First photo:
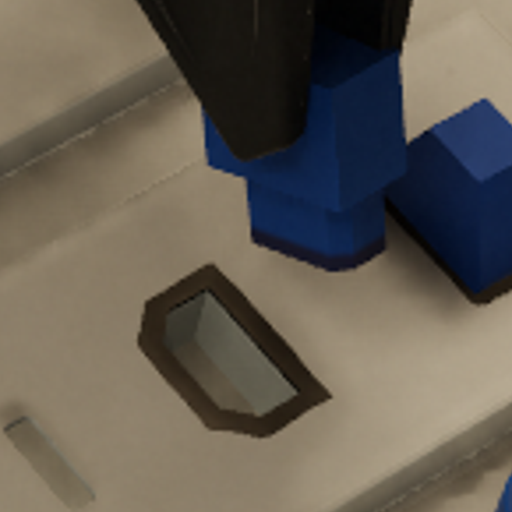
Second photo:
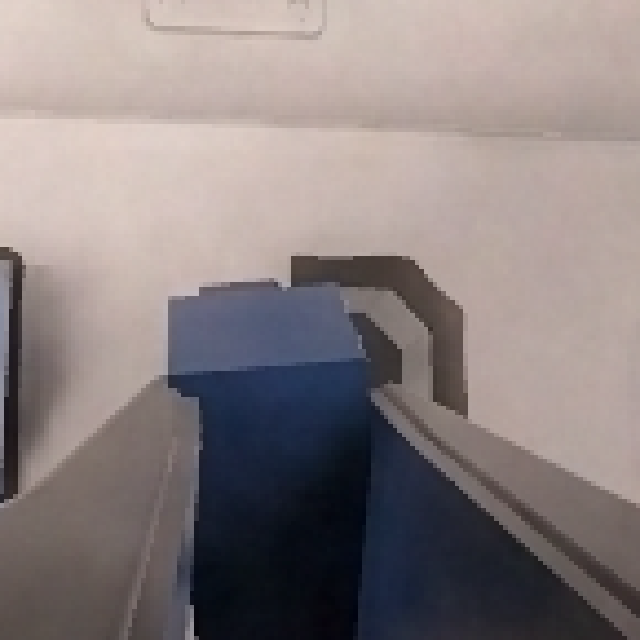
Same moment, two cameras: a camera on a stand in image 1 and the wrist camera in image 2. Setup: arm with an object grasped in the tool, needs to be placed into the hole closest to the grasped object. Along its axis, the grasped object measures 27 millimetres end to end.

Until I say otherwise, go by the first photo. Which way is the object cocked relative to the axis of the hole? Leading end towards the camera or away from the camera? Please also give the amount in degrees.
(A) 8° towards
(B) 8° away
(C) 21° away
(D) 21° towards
D

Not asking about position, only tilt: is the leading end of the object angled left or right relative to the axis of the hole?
right

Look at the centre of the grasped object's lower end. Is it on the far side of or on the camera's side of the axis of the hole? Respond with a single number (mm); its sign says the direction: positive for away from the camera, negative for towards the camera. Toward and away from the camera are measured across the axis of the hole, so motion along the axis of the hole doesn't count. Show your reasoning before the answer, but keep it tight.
The first photo: leading end at (312, 243), hole at (223, 357)
The second photo: leading end at (259, 384), hole at (378, 389)
Let g be the gap along the axis, d the offset away from the first photo's camera, and s the offset to the right in the first photo
s ≈ 6.2 mm
In the first photo it looks 16.0 mm out along the axis: 0.57 g + 0.82 d - 0.01 s = 16.0
In the second photo it looks -7.6 mm out along the axis: 0.26 g - 0.96 d - 0.08 s = -7.6
Solving: g = 12.6 mm, d = 10.8 mm
Answer: 10.8

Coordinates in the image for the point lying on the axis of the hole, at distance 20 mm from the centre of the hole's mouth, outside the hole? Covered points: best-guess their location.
(251, 263)

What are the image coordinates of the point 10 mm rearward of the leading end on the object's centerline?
(307, 171)

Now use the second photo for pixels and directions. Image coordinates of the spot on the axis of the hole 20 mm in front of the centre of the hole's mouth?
(437, 352)

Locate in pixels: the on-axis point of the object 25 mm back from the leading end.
(278, 519)

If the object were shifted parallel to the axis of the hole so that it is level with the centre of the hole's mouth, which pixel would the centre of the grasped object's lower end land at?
(238, 405)

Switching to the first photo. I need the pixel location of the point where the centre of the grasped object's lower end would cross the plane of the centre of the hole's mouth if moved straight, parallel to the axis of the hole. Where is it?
(293, 303)
